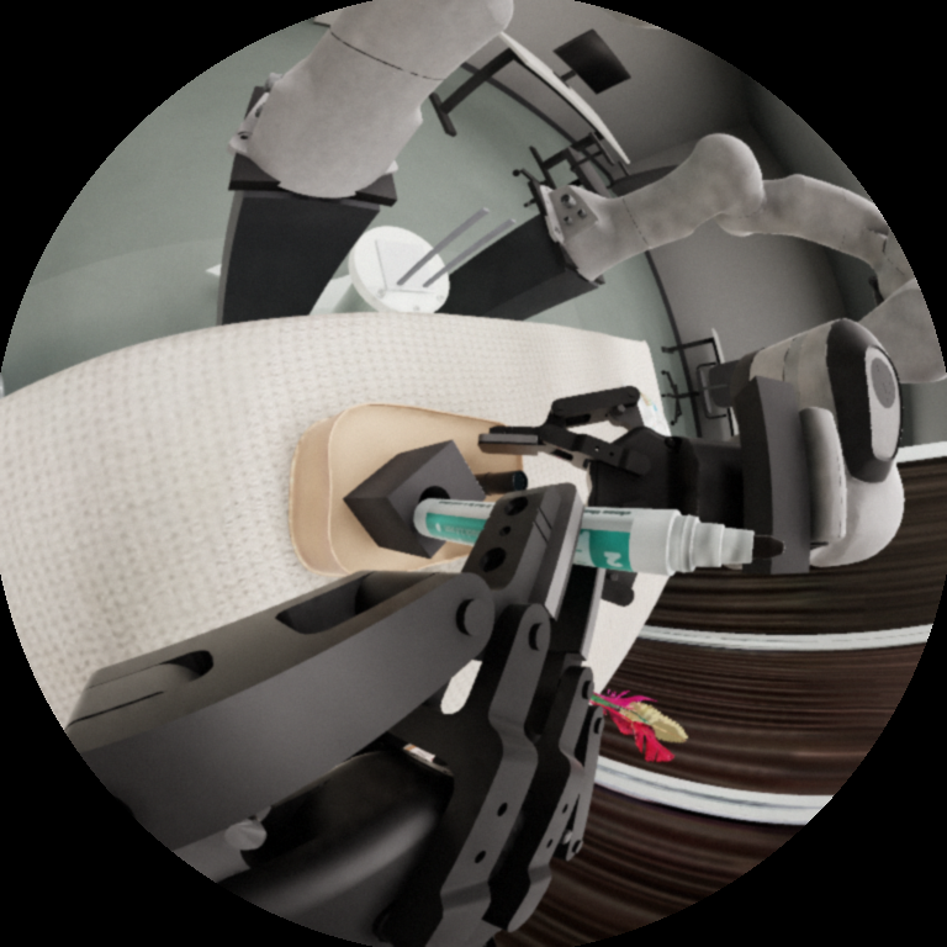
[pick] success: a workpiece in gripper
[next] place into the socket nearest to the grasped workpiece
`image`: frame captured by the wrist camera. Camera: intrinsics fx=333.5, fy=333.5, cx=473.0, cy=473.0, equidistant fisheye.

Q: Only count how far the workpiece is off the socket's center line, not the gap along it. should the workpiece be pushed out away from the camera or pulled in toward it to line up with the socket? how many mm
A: pushed out away from the camera, 4 mm
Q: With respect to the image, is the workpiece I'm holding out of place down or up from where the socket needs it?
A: down
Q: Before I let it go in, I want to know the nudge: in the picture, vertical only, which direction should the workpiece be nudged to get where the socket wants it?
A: Up
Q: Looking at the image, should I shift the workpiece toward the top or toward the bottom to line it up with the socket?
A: Shift it toward the top of the image.
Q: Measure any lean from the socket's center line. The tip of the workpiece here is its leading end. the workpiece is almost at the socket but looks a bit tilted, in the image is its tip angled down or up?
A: its tip is angled up.
